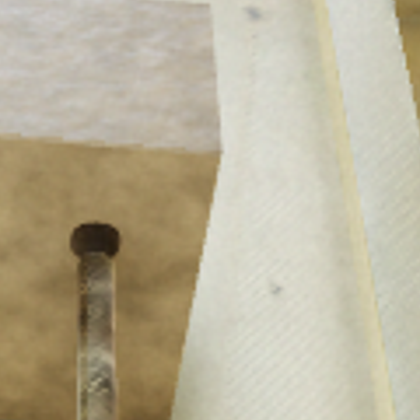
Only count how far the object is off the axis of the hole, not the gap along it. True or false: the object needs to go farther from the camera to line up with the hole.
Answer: False
